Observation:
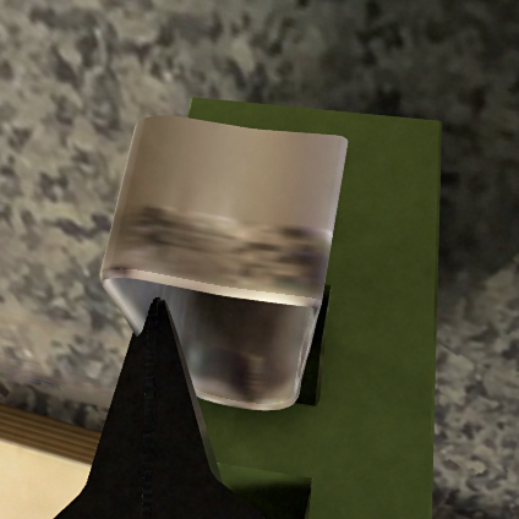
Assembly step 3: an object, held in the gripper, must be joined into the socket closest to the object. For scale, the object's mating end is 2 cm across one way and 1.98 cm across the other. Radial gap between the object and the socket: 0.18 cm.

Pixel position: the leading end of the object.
(245, 346)
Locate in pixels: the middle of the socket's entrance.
(252, 333)
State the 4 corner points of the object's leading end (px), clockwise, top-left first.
(227, 282), (286, 291), (265, 413), (204, 401)
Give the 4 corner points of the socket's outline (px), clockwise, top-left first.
(192, 267), (331, 285), (319, 406), (169, 384)
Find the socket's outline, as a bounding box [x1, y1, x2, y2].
[169, 267, 331, 406]
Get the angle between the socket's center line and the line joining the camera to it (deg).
32°
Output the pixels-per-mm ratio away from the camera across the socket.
5.2
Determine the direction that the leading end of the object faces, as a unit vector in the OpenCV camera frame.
[0.19, 0.38, 0.91]
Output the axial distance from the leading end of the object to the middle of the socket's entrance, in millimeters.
7.1 mm
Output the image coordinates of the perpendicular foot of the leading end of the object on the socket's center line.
(254, 309)
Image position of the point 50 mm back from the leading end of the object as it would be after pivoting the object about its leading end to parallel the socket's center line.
(260, 124)
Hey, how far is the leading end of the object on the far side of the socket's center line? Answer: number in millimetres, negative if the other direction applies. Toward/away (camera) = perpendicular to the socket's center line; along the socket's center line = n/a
-6.9
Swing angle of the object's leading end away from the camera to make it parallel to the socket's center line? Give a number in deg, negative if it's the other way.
-16
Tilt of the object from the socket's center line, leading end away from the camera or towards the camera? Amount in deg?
away, 16°
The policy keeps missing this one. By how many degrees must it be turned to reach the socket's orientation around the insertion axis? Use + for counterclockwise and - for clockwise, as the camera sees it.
3°
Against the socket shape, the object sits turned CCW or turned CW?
CW
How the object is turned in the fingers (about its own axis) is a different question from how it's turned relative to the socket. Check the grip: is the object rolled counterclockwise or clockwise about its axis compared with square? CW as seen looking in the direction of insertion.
clockwise
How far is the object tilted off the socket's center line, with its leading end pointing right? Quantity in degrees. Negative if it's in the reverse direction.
4
